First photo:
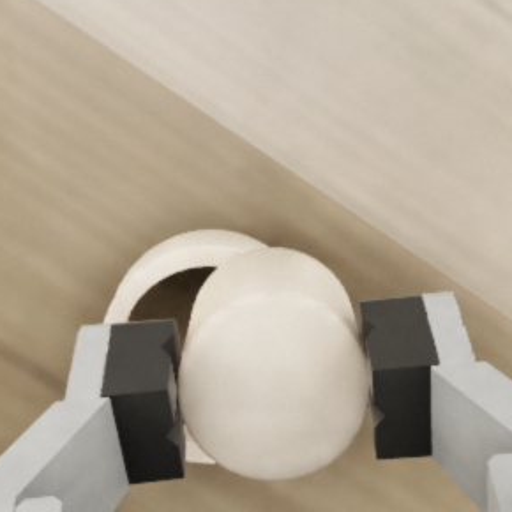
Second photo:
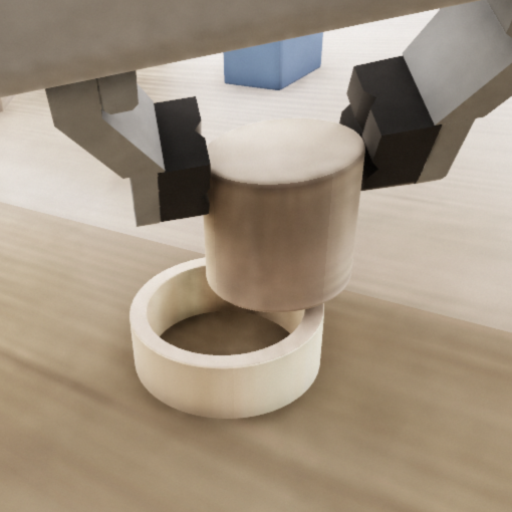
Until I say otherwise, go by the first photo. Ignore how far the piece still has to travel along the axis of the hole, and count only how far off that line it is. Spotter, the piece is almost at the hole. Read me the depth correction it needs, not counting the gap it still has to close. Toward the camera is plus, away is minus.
-7 mm

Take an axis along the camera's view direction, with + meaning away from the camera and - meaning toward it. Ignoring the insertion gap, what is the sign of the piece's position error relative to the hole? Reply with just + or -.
-

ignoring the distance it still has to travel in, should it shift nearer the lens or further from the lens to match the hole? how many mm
further from the lens, 7 mm

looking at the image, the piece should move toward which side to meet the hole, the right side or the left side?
the left side

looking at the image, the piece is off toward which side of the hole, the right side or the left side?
the right side

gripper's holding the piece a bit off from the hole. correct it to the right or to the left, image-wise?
to the left
